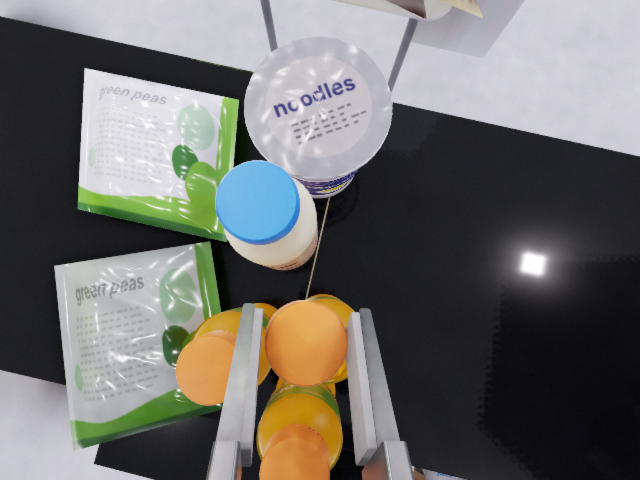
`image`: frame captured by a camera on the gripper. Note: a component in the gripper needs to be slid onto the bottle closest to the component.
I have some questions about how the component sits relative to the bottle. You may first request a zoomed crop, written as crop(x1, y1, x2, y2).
crop(240, 260, 400, 420)
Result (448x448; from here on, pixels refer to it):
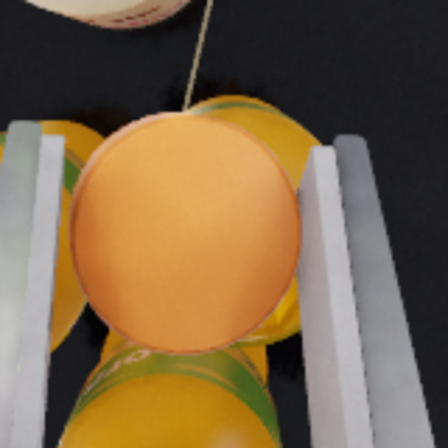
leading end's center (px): (176, 220)
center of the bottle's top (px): (240, 260)
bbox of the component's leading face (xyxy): [68, 112, 280, 331]
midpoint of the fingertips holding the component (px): (183, 173)
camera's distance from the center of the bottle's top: 18.8 cm
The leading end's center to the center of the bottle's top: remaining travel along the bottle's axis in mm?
Can't tell exactly from nearly end-on: roughly 12 to 32 mm. A side view would settle it.
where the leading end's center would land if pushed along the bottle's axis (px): (181, 204)
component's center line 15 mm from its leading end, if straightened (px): (171, 235)
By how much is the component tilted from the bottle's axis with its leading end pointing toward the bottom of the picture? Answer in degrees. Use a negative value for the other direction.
2
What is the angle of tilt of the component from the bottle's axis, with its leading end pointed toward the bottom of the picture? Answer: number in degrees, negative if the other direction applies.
2
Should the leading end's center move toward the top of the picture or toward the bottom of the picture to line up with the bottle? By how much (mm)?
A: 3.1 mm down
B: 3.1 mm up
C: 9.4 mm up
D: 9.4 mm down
D
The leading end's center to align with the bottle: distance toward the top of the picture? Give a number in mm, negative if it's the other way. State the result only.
-9.4
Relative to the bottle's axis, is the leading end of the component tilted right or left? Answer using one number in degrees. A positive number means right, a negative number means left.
-8
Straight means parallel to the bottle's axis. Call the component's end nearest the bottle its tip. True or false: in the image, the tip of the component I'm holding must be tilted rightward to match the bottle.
True
